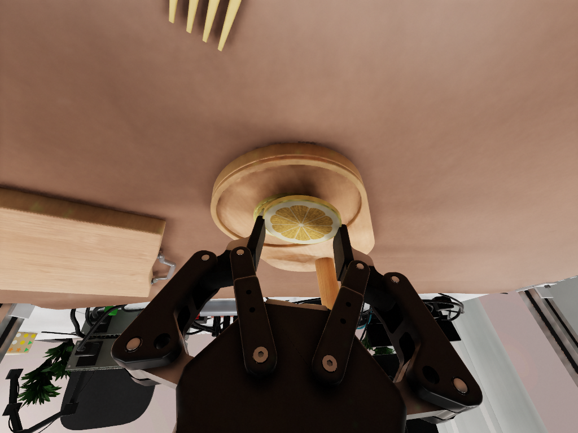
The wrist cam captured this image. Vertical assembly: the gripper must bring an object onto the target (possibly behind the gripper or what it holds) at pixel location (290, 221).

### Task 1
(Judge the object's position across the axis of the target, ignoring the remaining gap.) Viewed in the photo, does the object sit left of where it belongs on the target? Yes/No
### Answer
No
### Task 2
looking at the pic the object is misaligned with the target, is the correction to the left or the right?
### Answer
to the left
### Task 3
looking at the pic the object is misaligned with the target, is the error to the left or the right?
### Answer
to the right
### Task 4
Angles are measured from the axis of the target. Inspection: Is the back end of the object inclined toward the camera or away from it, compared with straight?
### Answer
The back end is inclined 3° toward the camera.
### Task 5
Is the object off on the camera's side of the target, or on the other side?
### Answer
the camera's side
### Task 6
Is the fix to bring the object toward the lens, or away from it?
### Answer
Away from the lens, 16 mm.
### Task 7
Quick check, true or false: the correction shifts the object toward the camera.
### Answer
False
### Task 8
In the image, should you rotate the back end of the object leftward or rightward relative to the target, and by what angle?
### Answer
Rightward, 10°
